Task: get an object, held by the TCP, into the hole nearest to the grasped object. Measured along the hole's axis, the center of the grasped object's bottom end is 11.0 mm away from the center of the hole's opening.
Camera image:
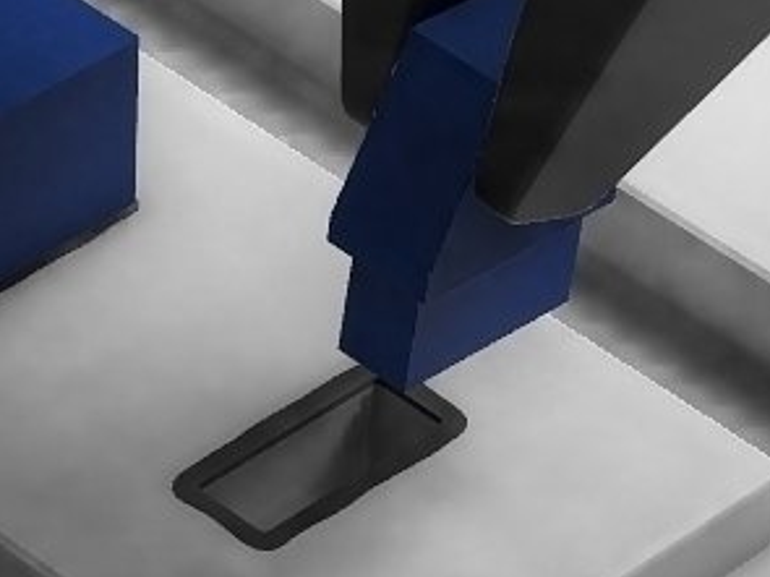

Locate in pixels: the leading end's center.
[453, 324]

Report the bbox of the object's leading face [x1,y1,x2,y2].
[336, 257, 568, 393]

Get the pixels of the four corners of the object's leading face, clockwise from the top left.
[336, 348], [502, 257], [568, 301], [403, 393]

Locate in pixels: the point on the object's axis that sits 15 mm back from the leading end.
[481, 162]

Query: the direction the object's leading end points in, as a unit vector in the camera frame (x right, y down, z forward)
[-0.15, 0.78, 0.60]

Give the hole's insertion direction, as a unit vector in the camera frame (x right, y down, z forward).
[-0.06, 0.77, 0.64]

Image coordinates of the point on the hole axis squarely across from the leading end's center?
[327, 339]

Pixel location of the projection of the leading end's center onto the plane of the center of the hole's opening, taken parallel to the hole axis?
[446, 437]

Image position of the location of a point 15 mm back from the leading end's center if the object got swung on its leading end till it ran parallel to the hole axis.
[464, 165]

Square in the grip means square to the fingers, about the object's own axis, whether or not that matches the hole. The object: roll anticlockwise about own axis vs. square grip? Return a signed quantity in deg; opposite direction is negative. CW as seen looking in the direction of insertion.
1

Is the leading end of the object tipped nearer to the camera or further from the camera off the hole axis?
nearer

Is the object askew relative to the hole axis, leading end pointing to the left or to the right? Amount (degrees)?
5 deg left

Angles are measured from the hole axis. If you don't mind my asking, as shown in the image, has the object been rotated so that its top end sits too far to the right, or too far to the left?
Its top end sits 5° too far to the right.

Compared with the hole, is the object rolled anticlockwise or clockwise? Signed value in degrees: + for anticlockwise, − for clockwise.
2

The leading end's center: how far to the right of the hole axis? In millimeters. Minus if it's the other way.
9.3

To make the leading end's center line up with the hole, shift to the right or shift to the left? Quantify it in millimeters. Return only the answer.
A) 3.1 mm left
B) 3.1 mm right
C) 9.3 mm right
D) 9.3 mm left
D

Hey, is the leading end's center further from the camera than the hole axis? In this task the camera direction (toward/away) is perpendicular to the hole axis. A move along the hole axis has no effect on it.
yes

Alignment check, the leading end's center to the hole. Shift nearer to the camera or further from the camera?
nearer
